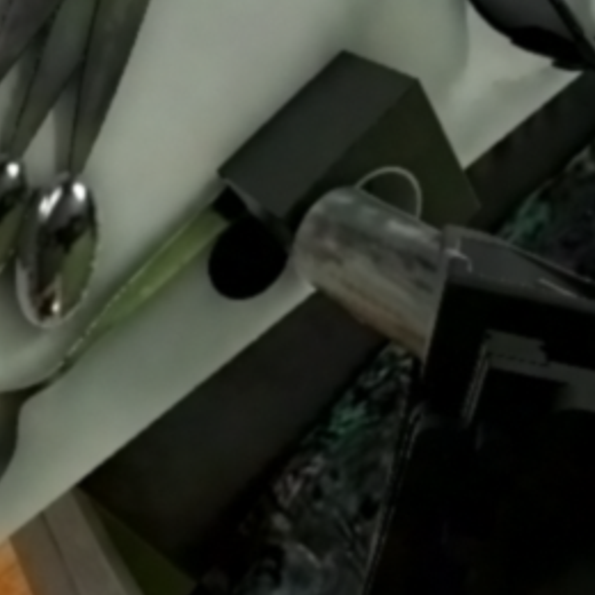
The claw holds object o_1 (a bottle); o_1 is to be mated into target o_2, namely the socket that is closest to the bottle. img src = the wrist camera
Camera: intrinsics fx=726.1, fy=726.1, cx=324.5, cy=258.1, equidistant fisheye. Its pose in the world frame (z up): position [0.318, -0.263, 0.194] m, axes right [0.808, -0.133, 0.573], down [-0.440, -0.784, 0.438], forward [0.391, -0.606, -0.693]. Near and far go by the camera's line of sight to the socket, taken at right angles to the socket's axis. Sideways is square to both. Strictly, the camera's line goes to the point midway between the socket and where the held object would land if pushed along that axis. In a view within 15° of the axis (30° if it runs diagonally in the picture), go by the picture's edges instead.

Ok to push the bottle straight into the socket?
Not yet. Tilt the bottle's rear end 3 degrees down in the image and 5 degrees toward the camera, pivoting on its leading end. Move the bottle 11.9 mm up in the image and 15.2 mm away from the camera. Then slide it straight in.
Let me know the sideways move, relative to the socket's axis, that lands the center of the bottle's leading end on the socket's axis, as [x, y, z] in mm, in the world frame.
[18.8, -4.8, 0.0]
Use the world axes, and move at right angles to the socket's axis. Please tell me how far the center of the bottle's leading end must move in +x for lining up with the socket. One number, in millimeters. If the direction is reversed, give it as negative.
+18.8
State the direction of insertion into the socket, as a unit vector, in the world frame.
[0.00, 0.00, -1.00]
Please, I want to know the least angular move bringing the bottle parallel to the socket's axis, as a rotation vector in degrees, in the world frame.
[-2, -6, 0]
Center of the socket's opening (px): x=379, y=219
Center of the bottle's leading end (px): x=334, y=236
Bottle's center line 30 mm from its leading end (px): x=407, y=280
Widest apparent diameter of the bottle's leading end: 107 px
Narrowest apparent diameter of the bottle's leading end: 67 px
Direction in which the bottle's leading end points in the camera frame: [-0.66, -0.42, 0.63]
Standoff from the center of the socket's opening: 2.6 mm
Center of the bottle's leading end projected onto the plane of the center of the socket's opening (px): x=329, y=232
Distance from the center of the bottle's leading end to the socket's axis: 19.4 mm
